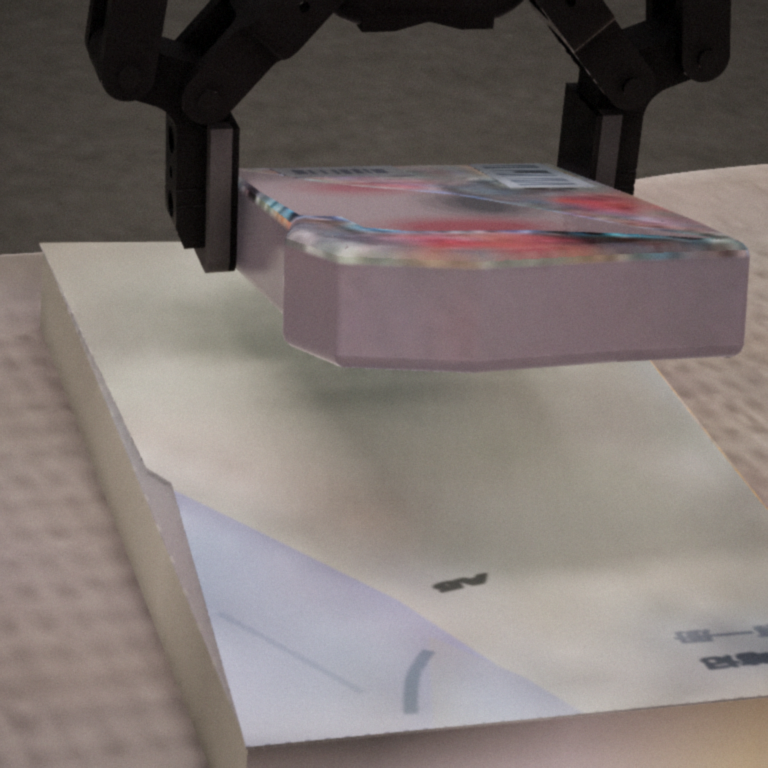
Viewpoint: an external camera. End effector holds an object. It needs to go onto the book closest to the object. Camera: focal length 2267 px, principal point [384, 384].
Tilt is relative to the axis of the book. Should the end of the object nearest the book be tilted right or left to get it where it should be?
left
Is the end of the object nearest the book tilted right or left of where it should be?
right
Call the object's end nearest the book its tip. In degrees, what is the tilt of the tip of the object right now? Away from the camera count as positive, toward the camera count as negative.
-16°
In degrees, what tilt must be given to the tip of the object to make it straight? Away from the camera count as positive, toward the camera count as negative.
+16°
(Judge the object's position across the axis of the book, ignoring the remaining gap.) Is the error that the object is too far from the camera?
No
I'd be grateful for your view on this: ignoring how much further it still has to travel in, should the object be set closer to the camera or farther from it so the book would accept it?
farther
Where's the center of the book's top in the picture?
[421, 434]
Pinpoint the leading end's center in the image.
[454, 311]
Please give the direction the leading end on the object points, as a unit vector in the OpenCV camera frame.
[-0.02, 0.97, 0.23]
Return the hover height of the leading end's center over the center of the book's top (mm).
37.3 mm
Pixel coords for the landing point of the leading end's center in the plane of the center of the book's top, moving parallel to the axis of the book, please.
[433, 455]
